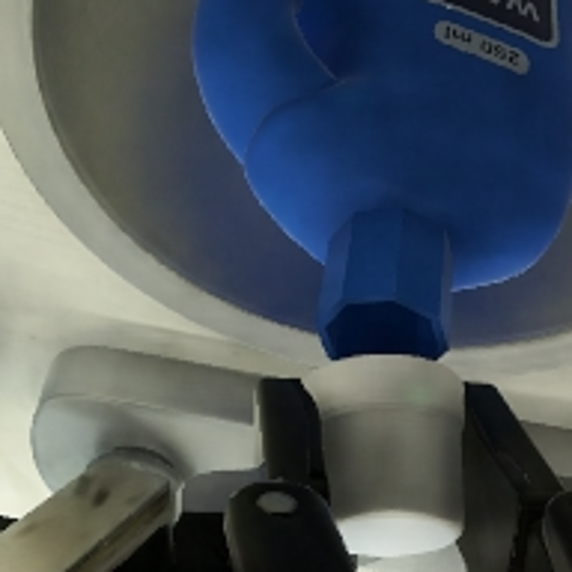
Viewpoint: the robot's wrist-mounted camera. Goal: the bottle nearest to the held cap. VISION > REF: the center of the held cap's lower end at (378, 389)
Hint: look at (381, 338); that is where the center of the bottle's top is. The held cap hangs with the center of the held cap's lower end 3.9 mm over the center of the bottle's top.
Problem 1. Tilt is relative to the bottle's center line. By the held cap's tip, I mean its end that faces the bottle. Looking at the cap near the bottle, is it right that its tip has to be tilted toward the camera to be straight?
No
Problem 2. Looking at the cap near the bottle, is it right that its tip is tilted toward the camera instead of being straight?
Yes
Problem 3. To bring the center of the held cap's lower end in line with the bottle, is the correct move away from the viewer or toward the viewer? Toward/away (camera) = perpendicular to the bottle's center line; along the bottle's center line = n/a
Toward
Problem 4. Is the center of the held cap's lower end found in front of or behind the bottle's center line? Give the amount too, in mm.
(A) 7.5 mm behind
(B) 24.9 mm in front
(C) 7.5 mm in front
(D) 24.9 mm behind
A
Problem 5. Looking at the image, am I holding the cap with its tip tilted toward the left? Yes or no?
Yes
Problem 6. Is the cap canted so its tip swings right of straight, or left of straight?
Left
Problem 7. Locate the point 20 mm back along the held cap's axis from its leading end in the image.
(386, 516)
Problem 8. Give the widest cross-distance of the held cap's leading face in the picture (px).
167 px
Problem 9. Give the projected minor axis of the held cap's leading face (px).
69 px
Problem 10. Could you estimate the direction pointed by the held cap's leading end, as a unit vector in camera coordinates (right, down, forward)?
[0.03, -0.86, 0.51]
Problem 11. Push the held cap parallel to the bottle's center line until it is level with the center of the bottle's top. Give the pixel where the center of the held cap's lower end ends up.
(380, 369)
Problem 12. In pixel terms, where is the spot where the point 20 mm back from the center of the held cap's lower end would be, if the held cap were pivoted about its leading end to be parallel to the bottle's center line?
(367, 501)
